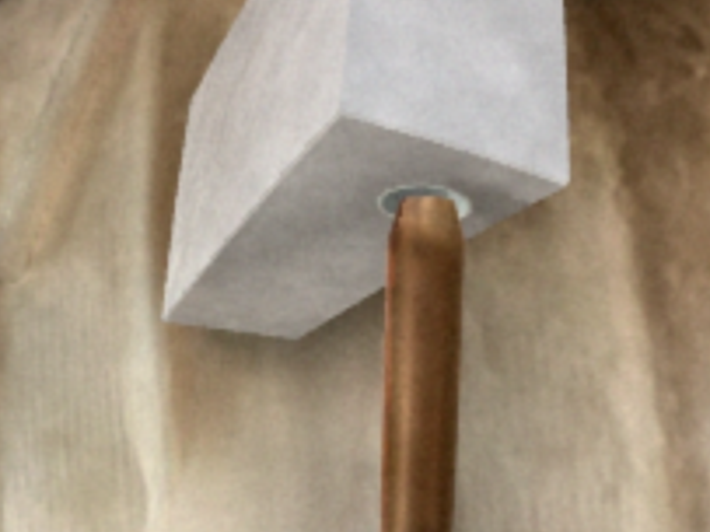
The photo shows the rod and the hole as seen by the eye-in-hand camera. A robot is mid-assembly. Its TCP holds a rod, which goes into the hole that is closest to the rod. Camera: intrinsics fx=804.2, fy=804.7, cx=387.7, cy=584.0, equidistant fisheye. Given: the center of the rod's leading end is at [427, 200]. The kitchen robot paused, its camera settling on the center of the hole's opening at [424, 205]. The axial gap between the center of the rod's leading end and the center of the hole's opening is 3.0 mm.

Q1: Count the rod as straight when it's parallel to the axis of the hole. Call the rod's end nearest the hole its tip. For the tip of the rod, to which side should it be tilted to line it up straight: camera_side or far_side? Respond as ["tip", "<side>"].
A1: ["tip", "far_side"]

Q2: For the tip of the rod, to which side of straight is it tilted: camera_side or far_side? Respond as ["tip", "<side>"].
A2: ["tip", "camera_side"]

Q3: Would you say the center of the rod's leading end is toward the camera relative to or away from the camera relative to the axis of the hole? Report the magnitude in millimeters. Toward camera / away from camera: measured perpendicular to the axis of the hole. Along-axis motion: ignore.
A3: 7.8 mm toward
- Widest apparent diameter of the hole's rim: 87 px
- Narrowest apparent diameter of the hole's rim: 35 px
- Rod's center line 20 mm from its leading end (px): [421, 372]
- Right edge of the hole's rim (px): [468, 207]
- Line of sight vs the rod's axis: 81 degrees
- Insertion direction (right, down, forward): [0.05, -1.00, -0.04]
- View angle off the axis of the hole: 65 degrees
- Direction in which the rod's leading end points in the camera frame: [0.03, -0.95, -0.32]
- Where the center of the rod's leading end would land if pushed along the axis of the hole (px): [428, 177]
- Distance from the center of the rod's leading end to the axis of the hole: 7.8 mm
